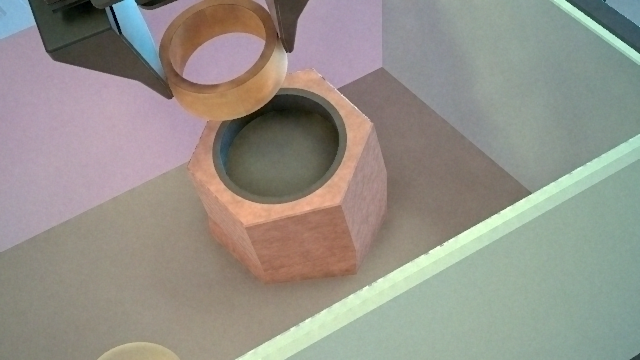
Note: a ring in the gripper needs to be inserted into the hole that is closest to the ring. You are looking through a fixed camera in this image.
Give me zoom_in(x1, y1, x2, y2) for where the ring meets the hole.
zoom_in(100, 0, 380, 280)
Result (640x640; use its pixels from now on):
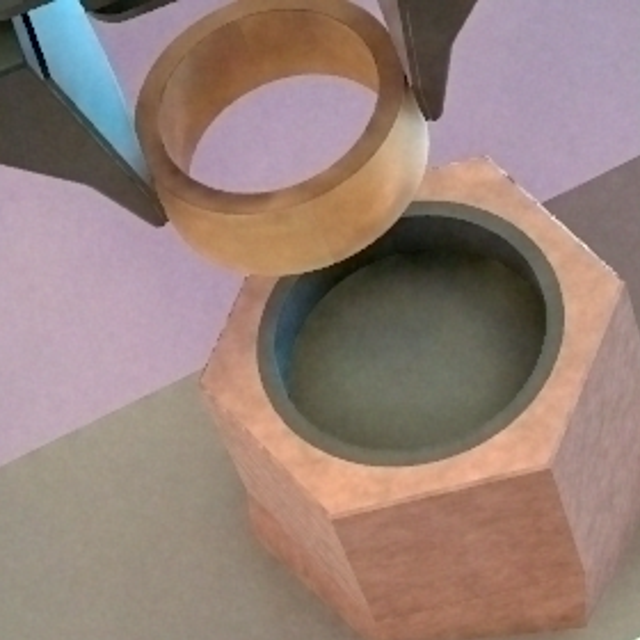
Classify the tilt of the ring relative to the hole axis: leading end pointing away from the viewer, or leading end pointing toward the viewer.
toward
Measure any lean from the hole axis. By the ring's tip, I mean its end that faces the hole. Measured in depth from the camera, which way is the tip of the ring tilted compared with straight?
Toward the camera
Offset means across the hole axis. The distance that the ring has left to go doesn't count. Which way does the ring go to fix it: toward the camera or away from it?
Toward the camera, 16.9 mm.
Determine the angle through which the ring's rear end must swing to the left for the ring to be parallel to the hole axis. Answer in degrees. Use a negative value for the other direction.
-1
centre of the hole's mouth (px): (409, 330)
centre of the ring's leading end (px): (295, 163)
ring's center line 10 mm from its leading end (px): (278, 123)
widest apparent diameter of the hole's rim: 277 px
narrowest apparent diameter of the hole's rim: 228 px
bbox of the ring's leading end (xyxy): [163, 53, 430, 276]
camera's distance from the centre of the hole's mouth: 56.0 cm
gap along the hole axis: 27.0 mm
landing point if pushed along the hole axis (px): (334, 262)
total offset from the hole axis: 18.3 mm
